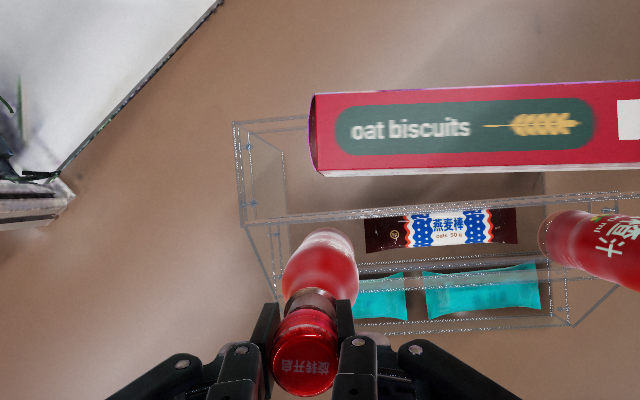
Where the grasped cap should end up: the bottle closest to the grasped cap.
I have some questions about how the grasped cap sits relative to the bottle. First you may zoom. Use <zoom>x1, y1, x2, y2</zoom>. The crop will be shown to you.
<zoom>250, 290, 350, 390</zoom>
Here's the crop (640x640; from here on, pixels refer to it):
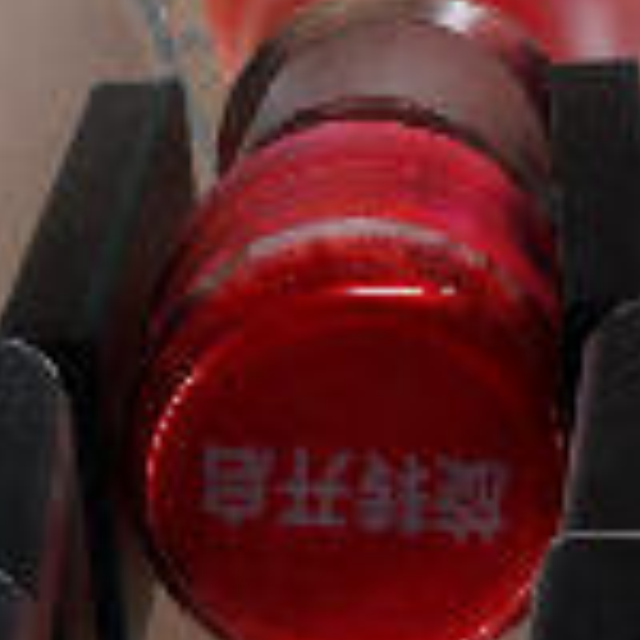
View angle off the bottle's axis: 24.0°
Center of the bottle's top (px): (375, 264)
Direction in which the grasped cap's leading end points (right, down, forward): [0.00, -0.11, 0.99]
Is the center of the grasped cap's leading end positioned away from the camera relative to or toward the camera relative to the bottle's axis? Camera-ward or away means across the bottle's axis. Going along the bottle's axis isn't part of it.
Away
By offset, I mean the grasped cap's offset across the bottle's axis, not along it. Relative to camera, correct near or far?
Near
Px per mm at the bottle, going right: 14.5
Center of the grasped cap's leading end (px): (367, 316)
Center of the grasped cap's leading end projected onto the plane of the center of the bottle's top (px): (374, 288)
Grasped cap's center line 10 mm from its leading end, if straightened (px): (350, 388)
